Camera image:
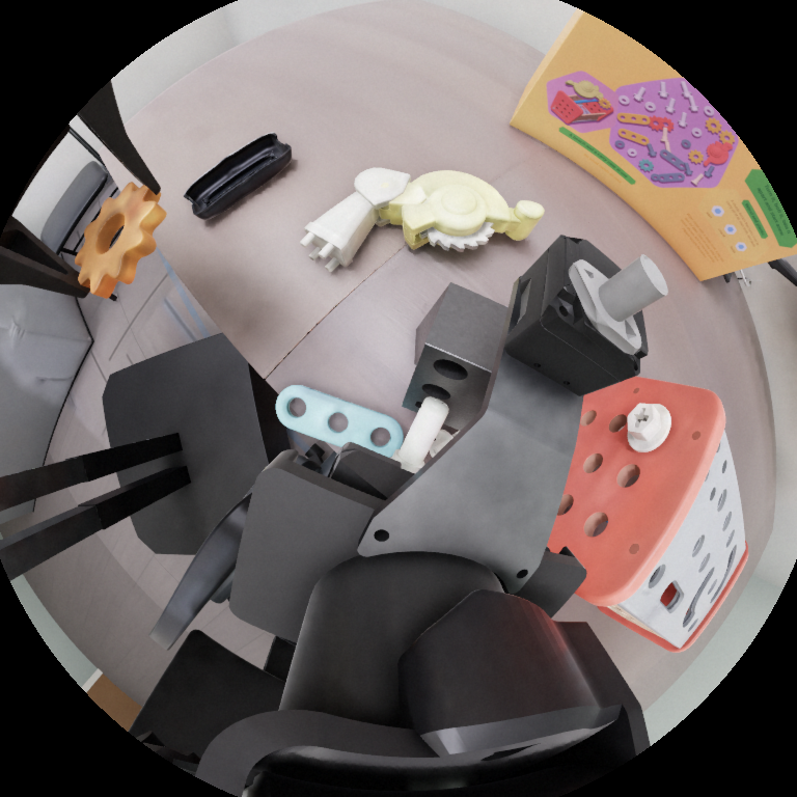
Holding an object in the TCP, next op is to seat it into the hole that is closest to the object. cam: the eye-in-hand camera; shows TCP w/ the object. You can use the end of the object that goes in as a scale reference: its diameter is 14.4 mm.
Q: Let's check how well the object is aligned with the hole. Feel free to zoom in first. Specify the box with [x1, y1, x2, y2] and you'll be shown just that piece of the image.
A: [370, 360, 500, 490]
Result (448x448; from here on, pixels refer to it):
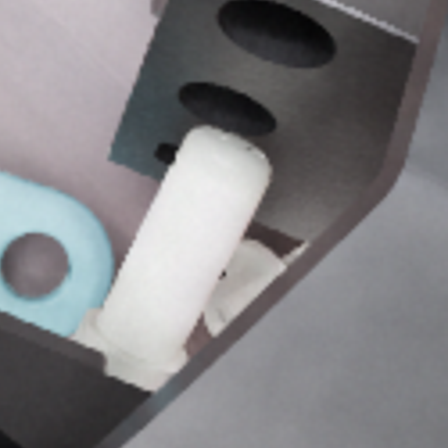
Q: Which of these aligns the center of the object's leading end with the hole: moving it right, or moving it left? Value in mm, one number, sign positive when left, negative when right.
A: 3.0
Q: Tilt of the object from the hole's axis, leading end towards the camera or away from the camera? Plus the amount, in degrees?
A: 33° towards
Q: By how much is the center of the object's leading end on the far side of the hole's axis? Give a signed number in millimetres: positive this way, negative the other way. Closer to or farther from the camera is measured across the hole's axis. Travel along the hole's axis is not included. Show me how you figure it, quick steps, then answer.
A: Leading end at (235, 143), hole at (226, 109)
Gap along the axis ≈ 3.1 mm
Pushed straight in, it lands at (241, 125)
Its miss has a component of 8.9 px away from the camera
Scale that way ≈ 2.59 px/mm
Offset = 8.9 / 2.59 = 3.4 mm
Answer: 3.4
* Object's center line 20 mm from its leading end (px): (179, 255)
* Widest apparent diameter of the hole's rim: 104 px
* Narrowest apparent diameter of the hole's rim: 41 px
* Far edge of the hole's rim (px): (220, 128)
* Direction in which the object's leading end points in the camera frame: [0.41, -0.88, -0.24]
